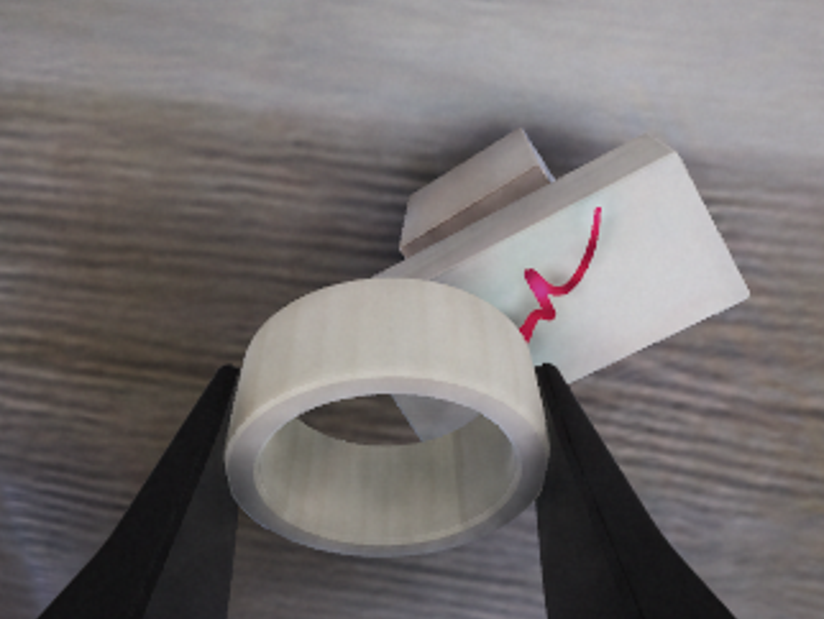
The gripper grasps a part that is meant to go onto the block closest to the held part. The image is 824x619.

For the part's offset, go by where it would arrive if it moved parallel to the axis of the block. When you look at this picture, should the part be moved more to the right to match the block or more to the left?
right
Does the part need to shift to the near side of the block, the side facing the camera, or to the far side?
near
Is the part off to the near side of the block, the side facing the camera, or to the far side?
far
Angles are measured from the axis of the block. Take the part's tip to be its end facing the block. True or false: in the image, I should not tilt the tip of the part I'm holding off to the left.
True
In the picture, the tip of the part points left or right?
left
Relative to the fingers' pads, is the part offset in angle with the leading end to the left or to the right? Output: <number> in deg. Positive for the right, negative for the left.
0
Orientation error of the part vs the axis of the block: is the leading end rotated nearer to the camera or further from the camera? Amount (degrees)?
20 deg nearer
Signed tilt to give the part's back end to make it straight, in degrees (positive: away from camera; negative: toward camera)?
-20°
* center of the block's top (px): (543, 311)
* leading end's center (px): (388, 380)
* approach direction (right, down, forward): [0.05, -0.21, 0.98]
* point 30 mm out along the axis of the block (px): (580, 430)
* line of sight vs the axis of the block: 28 deg
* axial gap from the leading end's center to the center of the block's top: 13.4 mm
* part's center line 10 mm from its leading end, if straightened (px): (382, 423)
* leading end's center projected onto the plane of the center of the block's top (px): (394, 334)
